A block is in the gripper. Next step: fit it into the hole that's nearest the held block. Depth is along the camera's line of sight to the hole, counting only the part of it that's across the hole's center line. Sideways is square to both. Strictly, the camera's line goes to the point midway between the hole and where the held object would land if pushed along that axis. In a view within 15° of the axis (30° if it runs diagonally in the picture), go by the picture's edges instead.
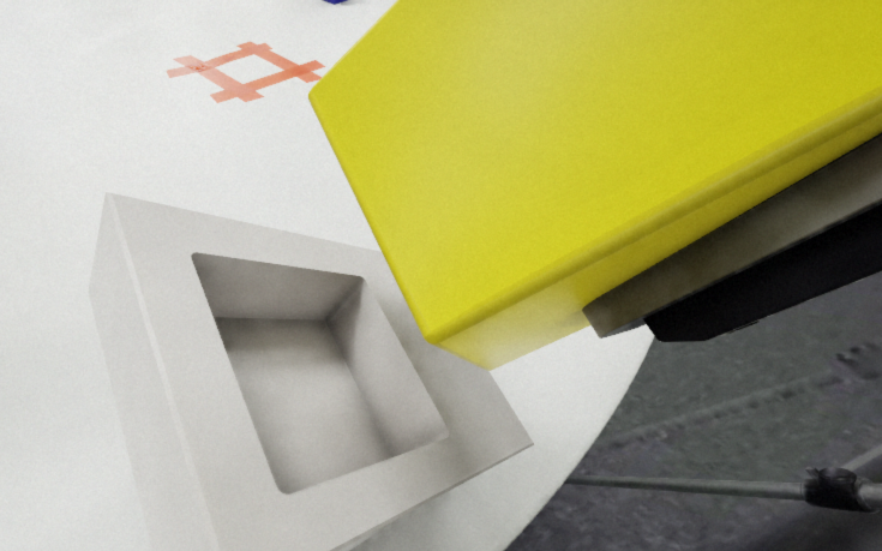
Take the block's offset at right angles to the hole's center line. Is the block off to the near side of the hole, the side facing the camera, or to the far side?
far
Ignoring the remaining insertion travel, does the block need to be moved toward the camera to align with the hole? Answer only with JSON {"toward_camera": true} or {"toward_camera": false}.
{"toward_camera": true}
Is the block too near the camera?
No
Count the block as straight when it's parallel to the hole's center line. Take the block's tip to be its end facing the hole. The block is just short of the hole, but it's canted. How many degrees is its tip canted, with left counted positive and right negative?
+13°
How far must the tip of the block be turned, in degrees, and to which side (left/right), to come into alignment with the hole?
13 degrees, right
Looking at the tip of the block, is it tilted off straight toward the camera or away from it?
Toward
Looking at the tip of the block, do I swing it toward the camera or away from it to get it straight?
Away
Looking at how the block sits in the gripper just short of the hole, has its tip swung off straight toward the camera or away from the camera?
Its tip has swung 14° toward the camera.
